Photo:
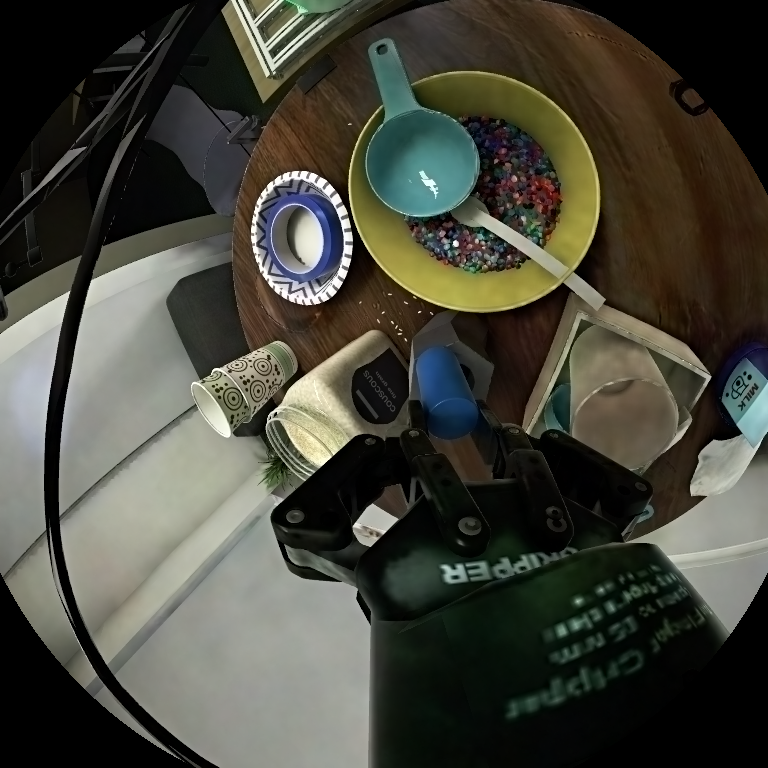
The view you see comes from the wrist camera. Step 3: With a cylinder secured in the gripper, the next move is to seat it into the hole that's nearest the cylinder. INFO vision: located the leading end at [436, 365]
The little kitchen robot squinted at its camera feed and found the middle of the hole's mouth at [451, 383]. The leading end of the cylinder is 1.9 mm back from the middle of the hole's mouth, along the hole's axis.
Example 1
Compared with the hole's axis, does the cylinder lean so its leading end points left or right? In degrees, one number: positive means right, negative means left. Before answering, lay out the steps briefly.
Leading end at [436, 365]
50 mm back along its center line: [450, 409]
If it were straight, that would be at [445, 405]
The difference has a component of 3.4 px right
At about 1.8 px/mm, that's 3.4 / 1.8 = 1.9 mm
Its tail end leans asin(1.9 / 50) = 2° that way, so its leading end points left
So: -2
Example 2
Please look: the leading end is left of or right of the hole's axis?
left
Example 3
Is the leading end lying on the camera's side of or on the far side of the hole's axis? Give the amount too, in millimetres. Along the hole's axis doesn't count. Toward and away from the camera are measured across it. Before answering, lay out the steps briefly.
Leading end at [436, 365], hole at [451, 383]
Gap along the axis ≈ 1.9 mm
Pushed straight in, it lands at [436, 364]
Its miss has a component of 22.7 px towards the camera
Scale that way ≈ 1.22 px/mm
Offset = 22.7 / 1.22 = 18.6 mm
So: camera's side, 18.6 mm
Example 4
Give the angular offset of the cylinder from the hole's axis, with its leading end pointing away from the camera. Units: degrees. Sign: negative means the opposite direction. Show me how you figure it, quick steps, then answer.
Leading end at [436, 365]
50 mm back along its center line: [450, 409]
If it were straight, that would be at [445, 405]
The difference has a component of 5.2 px away from the camera
At about 1.47 px/mm, that's 5.2 / 1.47 = 3.5 mm
Its tail end leans asin(3.5 / 50) = 4° that way, so its leading end points towards the camera
So: -4
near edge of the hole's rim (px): [446, 363]
